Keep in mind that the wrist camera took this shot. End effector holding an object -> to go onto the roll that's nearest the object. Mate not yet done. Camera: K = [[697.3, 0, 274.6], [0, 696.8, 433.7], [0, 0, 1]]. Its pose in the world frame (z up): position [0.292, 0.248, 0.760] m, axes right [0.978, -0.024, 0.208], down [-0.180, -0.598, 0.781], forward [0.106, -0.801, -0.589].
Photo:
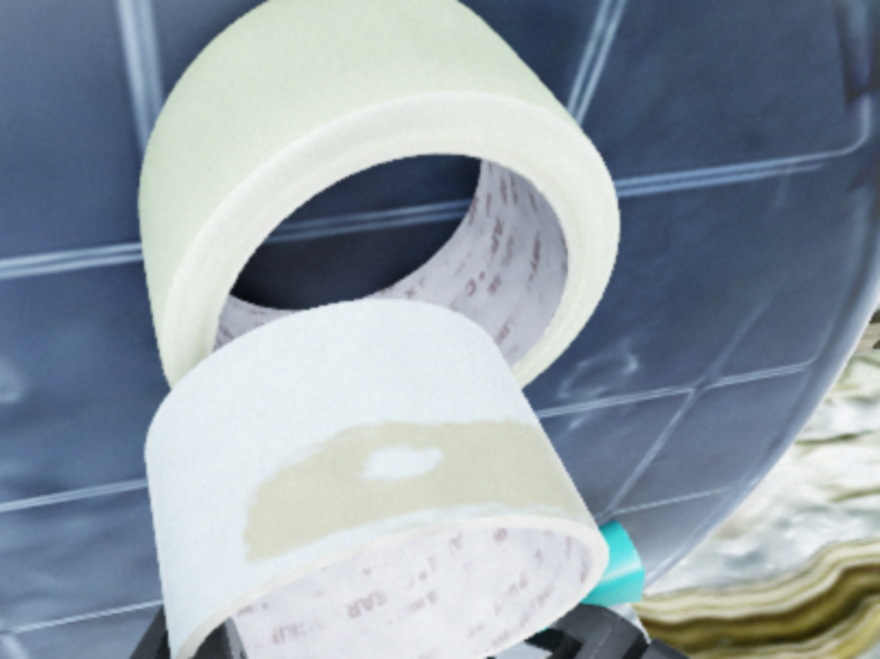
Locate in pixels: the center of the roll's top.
[392, 326]
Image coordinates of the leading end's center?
[328, 436]
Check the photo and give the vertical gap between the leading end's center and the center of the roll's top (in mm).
5.1 mm
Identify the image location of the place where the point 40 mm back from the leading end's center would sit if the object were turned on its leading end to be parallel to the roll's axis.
[378, 591]
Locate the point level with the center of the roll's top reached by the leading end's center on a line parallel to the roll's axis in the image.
[322, 419]
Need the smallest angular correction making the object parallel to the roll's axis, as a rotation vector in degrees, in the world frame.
[-1, 0, 0]
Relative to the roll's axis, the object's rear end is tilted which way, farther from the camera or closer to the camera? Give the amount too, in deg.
farther, 1°
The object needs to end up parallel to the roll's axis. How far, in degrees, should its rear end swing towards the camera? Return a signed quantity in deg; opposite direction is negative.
+1
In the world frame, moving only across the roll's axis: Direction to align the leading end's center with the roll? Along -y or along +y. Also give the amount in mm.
+y, 27.6 mm
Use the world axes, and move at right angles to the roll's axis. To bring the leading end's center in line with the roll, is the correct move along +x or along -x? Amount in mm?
+x, 14.2 mm
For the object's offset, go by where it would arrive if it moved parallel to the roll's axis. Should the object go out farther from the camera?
No
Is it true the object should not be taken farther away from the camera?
Yes
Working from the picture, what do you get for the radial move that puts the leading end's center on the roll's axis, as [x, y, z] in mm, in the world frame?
[14.2, 27.6, 0.0]
